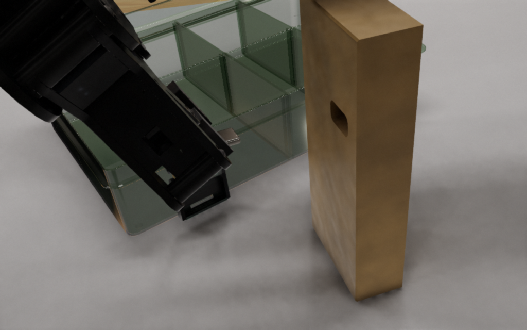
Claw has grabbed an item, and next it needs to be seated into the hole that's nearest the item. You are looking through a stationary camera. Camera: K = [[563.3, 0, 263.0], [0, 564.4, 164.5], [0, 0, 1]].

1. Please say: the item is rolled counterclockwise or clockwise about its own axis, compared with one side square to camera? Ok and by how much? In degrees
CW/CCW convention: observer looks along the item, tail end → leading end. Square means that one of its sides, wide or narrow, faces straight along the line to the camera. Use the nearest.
clockwise, 36°
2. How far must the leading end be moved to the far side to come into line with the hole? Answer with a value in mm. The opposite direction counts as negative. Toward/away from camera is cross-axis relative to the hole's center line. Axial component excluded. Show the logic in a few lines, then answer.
Leading end at (236,135), hole at (338,118)
Gap along the axis ≈ 35.1 mm
Pushed straight in, it lands at (332,110)
Its miss has a component of 4.0 px to the far side
Scale that way ≈ 0.96 px/mm
Offset = 4.0 / 0.96 = 4.2 mm
Answer: -4.2
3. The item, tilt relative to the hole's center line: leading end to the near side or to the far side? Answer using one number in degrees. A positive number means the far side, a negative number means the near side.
8
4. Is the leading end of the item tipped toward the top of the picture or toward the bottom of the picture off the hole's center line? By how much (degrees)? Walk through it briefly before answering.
Leading end at (236,135)
10 mm back along its center line: (208,143)
If it were straight, that would be at (207,142)
The difference has a component of 1.0 px toward the bottom of the picture
At about 3.03 px/mm, that's 1.0 / 3.03 = 0.3 mm
Its tail end leans asin(0.3 / 10) = 2° that way, so its leading end points toward the top of the picture
Answer: up, 2°
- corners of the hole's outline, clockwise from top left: (330,97), (347,118), (347,139), (330,118)
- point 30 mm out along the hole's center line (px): (255,140)
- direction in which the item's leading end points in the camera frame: [0.91, -0.28, 0.31]
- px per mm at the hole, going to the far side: 1.0
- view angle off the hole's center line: 71°
